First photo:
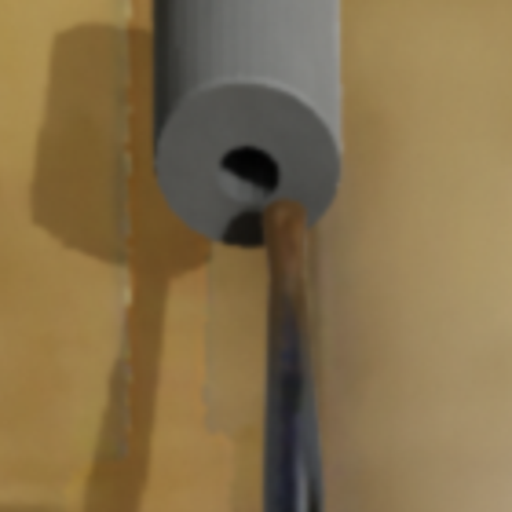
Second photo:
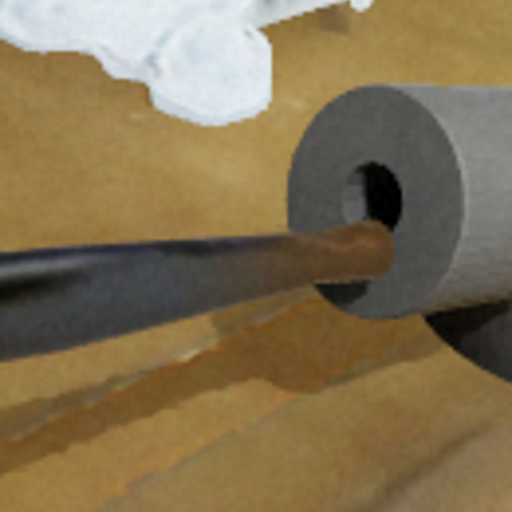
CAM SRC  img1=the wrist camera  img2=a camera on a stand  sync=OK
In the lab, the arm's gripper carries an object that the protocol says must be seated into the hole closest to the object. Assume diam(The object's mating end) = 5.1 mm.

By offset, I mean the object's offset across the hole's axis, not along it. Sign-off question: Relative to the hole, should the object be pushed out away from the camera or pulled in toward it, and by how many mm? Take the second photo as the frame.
Out away from the camera, 2.2 mm
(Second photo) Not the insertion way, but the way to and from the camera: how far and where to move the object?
2.2 mm farther from the camera
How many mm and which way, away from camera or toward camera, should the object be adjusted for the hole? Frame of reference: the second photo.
2.2 mm away from the camera.
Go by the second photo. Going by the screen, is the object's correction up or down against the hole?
The correction is up on the screen.
